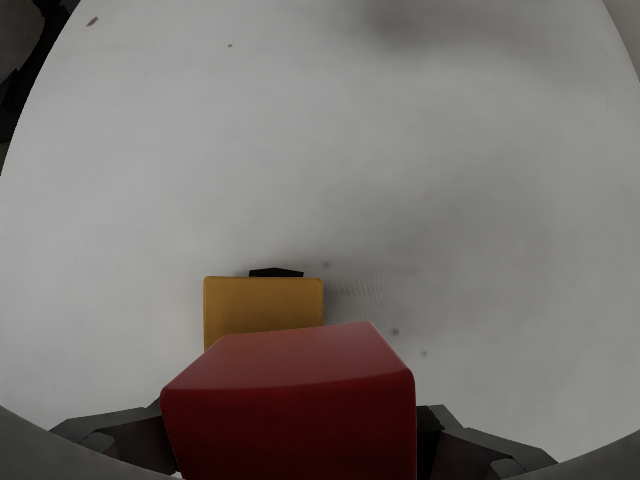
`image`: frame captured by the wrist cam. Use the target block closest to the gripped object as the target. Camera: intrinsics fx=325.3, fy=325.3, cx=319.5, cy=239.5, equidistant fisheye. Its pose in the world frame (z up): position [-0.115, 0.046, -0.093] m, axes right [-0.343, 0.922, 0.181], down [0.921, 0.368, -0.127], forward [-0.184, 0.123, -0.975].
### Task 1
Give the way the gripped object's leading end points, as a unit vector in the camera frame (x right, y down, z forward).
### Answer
[-0.01, 0.04, 1.00]

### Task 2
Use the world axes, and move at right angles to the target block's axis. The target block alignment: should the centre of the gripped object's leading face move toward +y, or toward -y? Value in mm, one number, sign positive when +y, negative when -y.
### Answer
-17.2

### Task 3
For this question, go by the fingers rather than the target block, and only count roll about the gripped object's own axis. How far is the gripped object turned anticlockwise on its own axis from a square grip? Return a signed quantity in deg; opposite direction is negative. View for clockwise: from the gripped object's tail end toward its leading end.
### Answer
10

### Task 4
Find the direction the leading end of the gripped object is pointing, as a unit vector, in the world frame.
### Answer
[-0.14, 0.13, -0.98]

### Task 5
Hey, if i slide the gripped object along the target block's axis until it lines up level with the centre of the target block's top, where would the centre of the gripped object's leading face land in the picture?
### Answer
(296, 376)

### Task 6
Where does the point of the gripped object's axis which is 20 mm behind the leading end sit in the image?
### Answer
(302, 428)

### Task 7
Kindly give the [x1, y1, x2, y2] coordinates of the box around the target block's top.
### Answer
[202, 275, 324, 394]

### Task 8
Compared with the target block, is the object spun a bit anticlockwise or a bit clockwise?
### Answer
anticlockwise

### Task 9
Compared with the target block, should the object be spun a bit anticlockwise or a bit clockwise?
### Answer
clockwise

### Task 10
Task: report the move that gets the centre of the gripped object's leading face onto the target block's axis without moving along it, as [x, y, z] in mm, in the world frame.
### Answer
[-10.3, -17.2, 0.0]

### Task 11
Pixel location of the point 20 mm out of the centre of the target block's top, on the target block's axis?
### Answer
(264, 348)

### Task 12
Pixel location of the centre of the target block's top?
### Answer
(263, 338)

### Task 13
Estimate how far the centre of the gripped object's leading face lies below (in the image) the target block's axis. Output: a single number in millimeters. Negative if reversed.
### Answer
15.7

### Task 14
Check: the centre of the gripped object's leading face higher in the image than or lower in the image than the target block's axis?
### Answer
lower

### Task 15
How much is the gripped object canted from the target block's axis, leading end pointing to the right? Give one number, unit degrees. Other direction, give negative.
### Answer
10

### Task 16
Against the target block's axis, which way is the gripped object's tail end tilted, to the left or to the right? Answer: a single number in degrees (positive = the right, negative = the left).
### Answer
-10

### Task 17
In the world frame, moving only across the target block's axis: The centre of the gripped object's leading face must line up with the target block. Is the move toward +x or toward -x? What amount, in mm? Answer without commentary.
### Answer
-x, 10.3 mm

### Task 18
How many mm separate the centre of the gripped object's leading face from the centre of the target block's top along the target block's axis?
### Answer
Hard to tell from nearly end-on: roughly 13 to 27 mm. A side view would help.

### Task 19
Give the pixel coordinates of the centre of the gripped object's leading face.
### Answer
(305, 397)

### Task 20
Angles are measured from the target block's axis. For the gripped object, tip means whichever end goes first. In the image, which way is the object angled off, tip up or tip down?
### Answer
Tip up

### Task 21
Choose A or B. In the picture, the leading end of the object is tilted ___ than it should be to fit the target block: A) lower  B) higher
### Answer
B

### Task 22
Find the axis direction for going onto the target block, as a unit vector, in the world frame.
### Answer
[0.00, 0.00, -1.00]

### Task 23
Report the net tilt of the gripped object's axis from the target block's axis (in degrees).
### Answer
11°
